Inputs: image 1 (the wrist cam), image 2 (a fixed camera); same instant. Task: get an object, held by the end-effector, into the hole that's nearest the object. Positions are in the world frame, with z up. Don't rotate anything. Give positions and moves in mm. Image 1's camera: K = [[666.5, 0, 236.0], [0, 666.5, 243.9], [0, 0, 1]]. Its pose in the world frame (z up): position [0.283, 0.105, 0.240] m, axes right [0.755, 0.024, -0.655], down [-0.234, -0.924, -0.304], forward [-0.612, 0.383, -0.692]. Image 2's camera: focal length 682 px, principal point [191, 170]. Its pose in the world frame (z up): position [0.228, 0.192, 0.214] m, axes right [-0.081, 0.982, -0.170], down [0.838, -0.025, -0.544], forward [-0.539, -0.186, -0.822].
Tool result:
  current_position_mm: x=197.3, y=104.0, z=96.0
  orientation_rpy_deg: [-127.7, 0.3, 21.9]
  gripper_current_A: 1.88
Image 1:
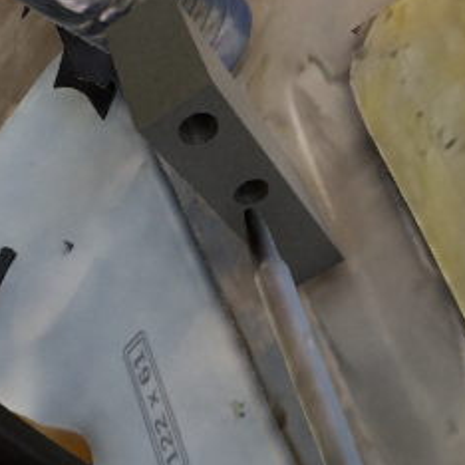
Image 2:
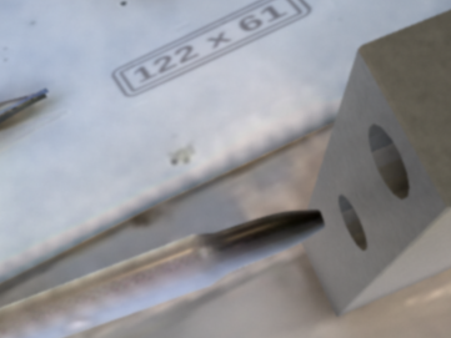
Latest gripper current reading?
1.88 A

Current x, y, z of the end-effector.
x=197.3, y=104.0, z=96.0

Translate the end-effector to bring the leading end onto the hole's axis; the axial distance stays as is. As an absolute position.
x=200.5, y=105.5, z=96.8
